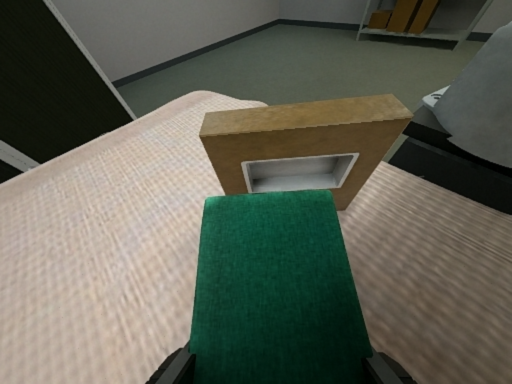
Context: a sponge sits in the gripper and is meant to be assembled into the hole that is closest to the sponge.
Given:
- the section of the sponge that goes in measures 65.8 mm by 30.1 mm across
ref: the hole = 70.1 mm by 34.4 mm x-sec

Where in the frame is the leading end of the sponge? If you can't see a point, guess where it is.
(267, 203)
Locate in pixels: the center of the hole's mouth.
(295, 176)
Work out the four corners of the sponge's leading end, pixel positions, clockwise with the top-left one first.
(205, 195), (329, 186), (317, 209), (221, 215)
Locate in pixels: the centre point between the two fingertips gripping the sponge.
(276, 365)
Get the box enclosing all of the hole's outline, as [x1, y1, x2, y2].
[245, 154, 354, 192]
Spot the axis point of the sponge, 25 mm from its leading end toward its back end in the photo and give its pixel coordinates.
(269, 246)
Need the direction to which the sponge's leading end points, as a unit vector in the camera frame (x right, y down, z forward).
[-0.02, -0.88, 0.48]
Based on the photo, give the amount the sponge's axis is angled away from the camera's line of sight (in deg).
65
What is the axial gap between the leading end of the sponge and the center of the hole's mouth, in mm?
28
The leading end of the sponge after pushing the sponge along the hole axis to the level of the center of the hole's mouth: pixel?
(265, 169)
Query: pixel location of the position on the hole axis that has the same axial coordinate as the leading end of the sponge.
(302, 209)
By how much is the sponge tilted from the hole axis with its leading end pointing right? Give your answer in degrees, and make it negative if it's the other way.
1
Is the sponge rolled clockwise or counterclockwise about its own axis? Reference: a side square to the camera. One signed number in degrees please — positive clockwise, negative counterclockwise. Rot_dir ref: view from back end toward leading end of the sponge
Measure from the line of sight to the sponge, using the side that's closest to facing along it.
-2
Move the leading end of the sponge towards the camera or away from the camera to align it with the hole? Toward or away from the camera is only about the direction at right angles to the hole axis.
Away
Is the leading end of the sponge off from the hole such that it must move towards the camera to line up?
No
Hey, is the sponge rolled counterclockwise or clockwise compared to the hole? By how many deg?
1 degree counterclockwise
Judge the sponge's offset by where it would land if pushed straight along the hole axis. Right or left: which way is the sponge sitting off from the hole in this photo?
left
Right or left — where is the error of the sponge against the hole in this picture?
Left
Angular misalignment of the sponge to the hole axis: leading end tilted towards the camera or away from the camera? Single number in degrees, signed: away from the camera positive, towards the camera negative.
-6
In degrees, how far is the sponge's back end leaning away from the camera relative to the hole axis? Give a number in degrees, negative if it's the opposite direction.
6
